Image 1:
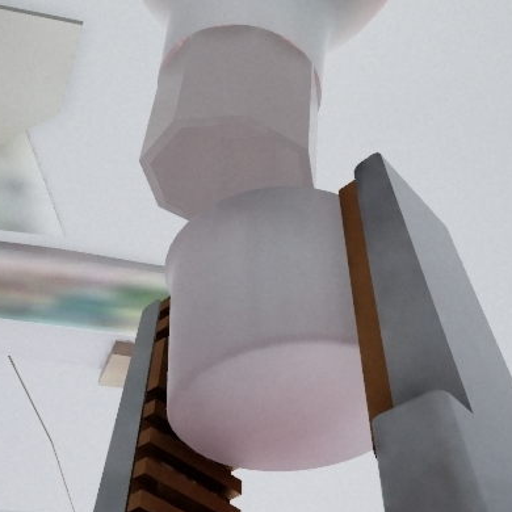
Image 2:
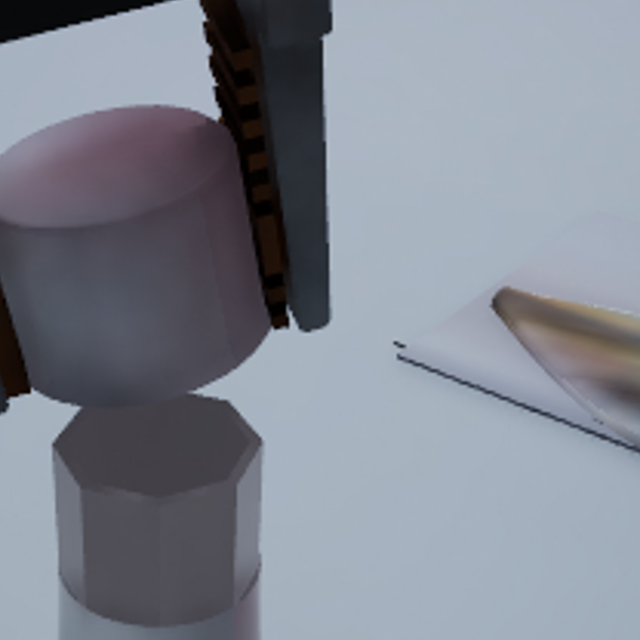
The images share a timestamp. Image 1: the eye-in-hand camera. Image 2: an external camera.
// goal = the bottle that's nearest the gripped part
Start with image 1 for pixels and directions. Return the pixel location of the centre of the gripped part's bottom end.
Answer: [278, 272]
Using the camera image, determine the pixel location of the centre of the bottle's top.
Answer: [228, 179]
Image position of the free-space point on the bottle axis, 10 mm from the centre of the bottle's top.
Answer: [220, 237]
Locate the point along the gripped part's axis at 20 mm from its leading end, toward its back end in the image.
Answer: [293, 398]
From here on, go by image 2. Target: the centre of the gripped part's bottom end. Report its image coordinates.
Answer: [143, 328]
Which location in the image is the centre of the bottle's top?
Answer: [158, 442]
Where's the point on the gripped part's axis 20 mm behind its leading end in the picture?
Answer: [107, 180]
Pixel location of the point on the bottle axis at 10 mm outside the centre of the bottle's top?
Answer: [157, 369]
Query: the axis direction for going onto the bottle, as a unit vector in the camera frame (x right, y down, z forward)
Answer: [0.00, 0.83, 0.56]
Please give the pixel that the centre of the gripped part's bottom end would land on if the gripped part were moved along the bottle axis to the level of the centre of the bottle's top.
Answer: [144, 387]
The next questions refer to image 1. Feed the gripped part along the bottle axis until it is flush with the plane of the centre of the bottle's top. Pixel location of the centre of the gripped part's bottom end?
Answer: [281, 225]
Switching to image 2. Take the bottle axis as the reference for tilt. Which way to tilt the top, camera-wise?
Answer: Away from the camera.
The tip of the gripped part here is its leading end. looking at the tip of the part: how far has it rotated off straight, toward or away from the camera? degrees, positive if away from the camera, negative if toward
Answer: +2°
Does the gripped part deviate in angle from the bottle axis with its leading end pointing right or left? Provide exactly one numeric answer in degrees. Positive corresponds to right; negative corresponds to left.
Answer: 11
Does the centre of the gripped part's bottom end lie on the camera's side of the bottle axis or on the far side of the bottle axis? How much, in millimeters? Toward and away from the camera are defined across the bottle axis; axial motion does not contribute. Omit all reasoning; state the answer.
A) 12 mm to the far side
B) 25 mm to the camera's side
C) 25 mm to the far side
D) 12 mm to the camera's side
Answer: A
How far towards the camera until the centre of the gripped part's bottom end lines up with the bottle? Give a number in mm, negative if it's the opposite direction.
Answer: 12
